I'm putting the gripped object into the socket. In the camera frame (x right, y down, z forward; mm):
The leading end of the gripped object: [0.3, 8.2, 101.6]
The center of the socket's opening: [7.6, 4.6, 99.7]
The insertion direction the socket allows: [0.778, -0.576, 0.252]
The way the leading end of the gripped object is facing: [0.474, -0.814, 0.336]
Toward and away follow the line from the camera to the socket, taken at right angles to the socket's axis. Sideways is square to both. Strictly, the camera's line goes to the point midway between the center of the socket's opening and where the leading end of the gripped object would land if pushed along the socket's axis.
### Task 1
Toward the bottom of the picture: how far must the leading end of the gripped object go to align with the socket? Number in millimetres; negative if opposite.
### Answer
2
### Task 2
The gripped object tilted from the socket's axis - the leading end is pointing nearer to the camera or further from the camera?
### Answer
Further
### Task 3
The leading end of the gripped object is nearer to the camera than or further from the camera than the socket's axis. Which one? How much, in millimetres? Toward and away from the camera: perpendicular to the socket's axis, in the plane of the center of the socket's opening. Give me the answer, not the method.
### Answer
Further, 4 mm
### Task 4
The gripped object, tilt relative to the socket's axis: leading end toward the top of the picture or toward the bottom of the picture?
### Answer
Up
